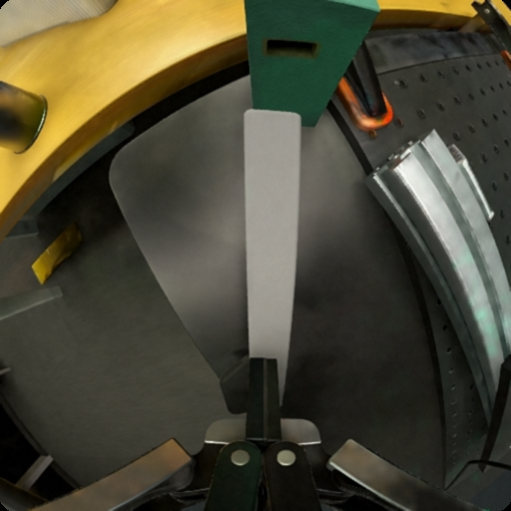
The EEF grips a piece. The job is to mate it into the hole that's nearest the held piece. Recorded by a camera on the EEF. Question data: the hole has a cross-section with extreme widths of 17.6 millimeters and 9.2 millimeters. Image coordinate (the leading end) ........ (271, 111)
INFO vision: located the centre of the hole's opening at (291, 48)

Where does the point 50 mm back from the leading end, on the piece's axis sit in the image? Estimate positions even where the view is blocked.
(269, 268)
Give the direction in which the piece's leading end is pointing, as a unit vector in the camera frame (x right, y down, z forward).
[0.00, -0.93, -0.37]
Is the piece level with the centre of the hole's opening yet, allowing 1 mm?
No
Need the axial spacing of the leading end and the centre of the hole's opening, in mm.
32 mm
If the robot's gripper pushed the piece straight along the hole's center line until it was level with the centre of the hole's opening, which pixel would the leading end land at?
(271, 36)
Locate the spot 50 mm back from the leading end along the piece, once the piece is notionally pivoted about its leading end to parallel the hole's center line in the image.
(268, 282)
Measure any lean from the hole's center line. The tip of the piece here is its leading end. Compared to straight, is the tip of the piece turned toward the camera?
Yes
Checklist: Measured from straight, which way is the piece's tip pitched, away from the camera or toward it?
The tip is pitched 15° toward the camera.
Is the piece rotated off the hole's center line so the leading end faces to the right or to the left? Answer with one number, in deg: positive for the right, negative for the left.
0
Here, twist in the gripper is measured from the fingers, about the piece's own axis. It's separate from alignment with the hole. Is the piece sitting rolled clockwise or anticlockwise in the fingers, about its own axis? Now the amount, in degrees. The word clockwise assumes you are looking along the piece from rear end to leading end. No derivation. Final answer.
Anticlockwise, 3°
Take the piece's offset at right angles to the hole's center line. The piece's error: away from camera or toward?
Toward the camera.
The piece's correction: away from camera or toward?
Away from the camera.
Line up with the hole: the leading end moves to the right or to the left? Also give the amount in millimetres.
Right, 7 mm
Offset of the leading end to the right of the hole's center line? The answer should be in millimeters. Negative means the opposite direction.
-7
